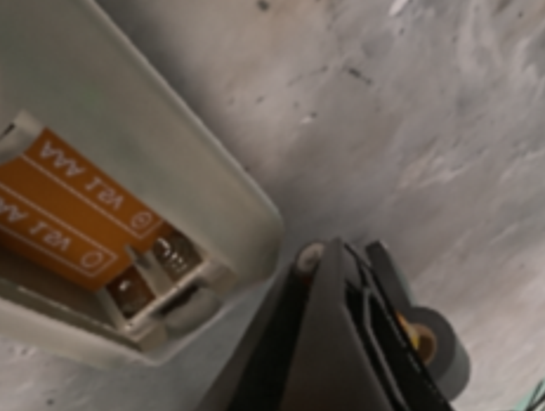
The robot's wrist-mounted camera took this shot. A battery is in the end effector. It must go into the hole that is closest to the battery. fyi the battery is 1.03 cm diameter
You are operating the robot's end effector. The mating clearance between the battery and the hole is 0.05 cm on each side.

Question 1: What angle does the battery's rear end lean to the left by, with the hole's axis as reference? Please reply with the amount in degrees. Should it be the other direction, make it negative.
15

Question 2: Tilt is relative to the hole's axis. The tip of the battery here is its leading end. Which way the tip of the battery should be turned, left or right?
It should be turned to the left.

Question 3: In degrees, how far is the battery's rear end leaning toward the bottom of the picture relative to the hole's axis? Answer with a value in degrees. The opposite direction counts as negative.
-15

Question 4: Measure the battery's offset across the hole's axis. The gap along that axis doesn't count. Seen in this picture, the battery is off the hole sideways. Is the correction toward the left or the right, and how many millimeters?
Toward the right, 1.6 mm

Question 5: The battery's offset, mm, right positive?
-1.6 mm

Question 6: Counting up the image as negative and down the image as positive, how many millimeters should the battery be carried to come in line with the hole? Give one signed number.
-1.4 mm

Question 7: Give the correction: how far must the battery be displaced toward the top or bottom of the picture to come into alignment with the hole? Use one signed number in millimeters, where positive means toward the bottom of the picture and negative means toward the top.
-1.4 mm

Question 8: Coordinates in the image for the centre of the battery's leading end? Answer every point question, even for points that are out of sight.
(402,345)

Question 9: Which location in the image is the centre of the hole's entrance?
(413,346)

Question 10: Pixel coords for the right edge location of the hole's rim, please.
(433,345)

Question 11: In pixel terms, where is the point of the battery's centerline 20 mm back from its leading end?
(364,309)

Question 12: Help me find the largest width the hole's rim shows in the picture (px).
41

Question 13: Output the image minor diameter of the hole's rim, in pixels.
39

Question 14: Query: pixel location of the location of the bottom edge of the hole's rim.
(413,366)

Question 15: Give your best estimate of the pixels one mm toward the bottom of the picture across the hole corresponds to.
3.5

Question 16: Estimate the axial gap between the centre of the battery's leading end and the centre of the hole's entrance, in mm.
7.0

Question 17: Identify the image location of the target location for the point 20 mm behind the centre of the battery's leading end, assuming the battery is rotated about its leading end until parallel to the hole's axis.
(384,326)

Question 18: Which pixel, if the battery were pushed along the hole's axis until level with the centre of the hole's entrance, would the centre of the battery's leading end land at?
(408,351)
